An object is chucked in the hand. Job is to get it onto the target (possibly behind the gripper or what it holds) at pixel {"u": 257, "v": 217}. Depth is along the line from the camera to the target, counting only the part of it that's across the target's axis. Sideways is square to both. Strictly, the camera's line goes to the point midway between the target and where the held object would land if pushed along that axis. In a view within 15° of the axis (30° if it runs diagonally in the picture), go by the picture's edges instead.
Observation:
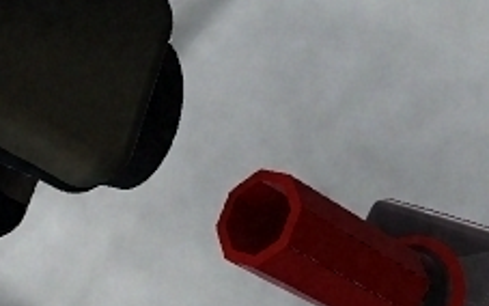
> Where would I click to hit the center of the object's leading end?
[139, 113]

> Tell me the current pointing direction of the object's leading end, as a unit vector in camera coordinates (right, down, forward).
[0.85, 0.17, 0.49]

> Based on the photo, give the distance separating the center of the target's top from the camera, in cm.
14.7 cm

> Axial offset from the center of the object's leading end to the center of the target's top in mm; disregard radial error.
22.8 mm

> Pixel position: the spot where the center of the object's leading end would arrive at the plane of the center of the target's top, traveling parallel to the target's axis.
[269, 189]

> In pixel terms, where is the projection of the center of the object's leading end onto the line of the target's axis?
[126, 144]

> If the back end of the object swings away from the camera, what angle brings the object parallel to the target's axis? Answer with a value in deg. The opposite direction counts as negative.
-6

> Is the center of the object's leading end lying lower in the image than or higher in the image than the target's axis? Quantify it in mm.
Higher, 3.6 mm

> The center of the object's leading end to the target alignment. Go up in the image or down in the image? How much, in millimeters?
Down, 3.6 mm
